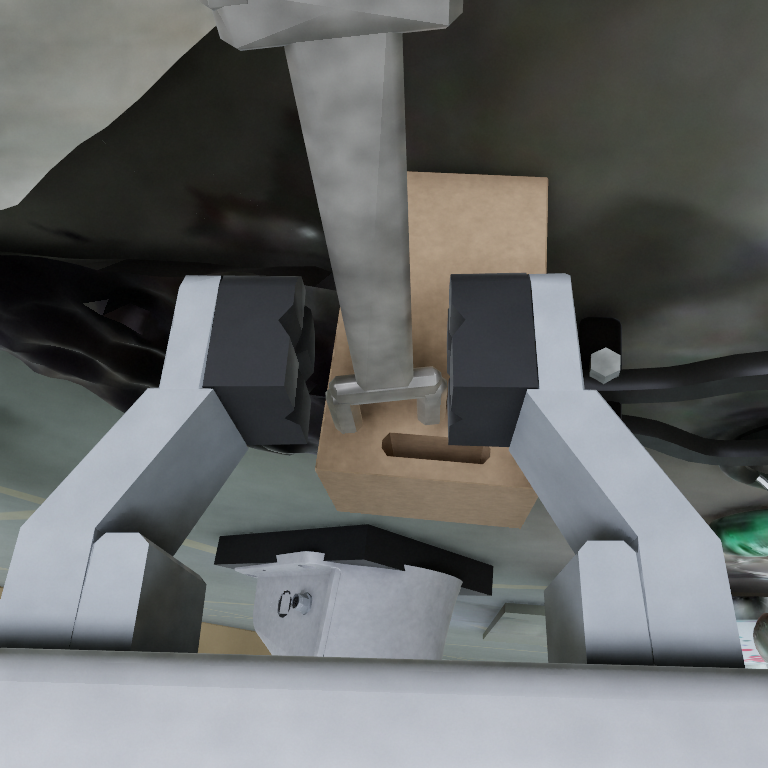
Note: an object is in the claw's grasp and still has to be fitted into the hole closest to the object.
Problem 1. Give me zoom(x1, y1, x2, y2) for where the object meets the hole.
zoom(160, 170, 580, 590)
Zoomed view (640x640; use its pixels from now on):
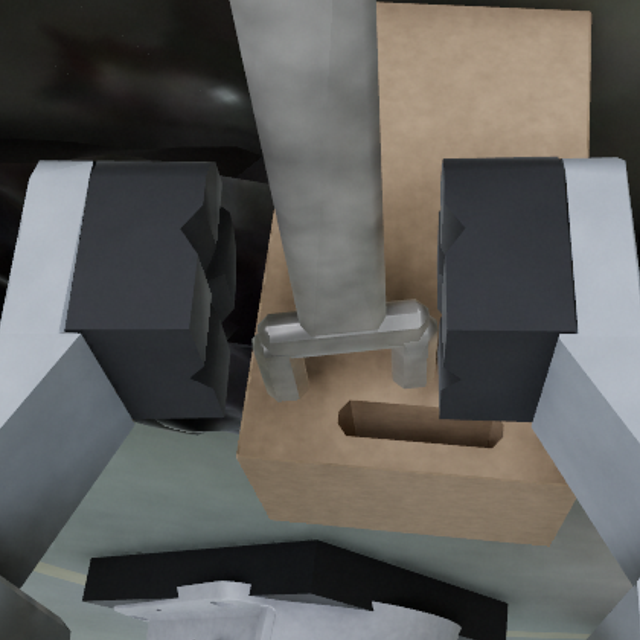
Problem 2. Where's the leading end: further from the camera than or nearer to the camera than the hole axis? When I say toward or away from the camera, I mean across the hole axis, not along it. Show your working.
Leading end at (350, 383), hole at (420, 423)
Gap along the axis ≈ 11.3 mm
Pushed straight in, it lands at (355, 414)
Its miss has a component of 14.1 px further from the camera
Scale that way ≈ 7.34 px/mm
Offset = 14.1 / 7.34 = 1.9 mm
=> Further
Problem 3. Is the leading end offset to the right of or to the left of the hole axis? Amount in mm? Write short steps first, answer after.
Leading end at (350, 383), hole at (420, 423)
Gap along the axis ≈ 11.3 mm
Pushed straight in, it lands at (355, 414)
Its miss has a component of 63.4 px to the left
Scale that way ≈ 7.71 px/mm
Offset = 63.4 / 7.71 = 8.2 mm
=> 8.2 mm left
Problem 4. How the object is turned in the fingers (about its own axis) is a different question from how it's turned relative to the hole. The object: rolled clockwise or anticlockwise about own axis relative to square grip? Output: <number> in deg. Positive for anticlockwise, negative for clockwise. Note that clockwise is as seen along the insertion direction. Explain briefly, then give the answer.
Across its leading end, its midline runs from (268, 392) to (433, 375)
Square in the fingers, that would run from (268, 383) to (434, 384)
So it's rolled about 7° anticlockwise
=> 7
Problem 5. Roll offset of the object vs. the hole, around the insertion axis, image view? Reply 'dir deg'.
ccw 11
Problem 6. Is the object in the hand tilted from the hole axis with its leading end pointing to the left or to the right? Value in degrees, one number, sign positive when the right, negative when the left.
-1
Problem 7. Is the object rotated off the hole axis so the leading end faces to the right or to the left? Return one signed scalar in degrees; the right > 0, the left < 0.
-1
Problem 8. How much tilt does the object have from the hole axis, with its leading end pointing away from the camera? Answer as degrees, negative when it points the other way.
-1
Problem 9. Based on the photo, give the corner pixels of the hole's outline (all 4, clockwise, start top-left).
(340, 399), (504, 412), (502, 449), (336, 435)
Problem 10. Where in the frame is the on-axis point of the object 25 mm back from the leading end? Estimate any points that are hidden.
(339, 292)
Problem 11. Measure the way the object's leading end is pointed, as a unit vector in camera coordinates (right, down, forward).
[0.05, 0.41, 0.91]
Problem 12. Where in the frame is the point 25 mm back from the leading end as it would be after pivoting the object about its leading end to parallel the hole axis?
(336, 295)
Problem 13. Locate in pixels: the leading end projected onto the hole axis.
(420, 394)
